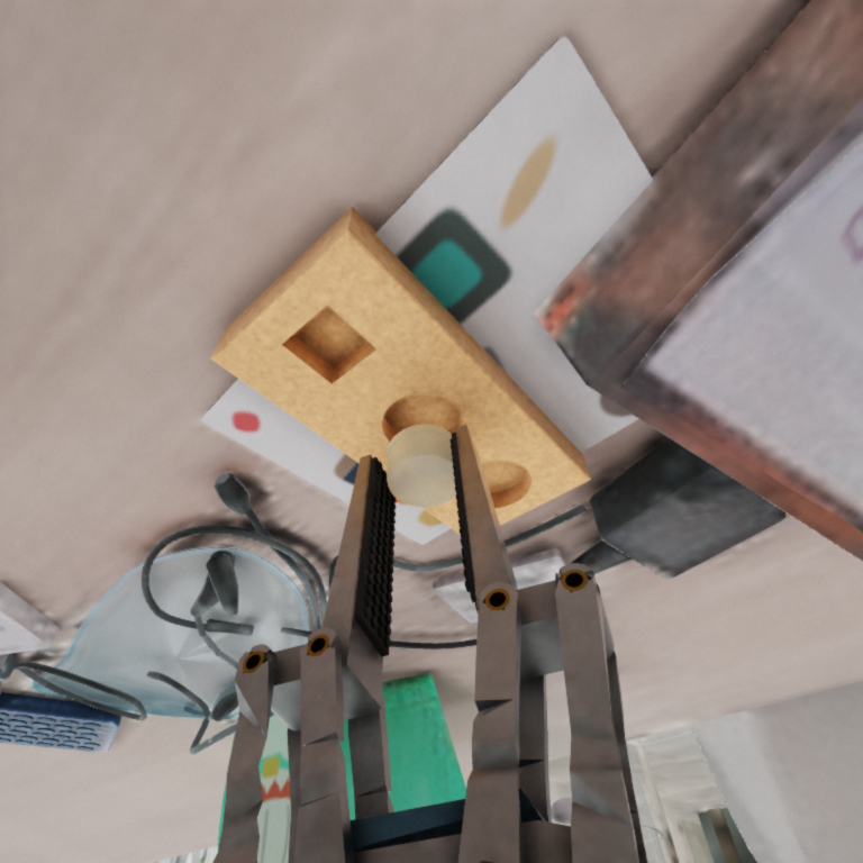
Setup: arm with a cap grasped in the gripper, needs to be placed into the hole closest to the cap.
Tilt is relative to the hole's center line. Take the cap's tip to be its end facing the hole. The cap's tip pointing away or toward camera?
away
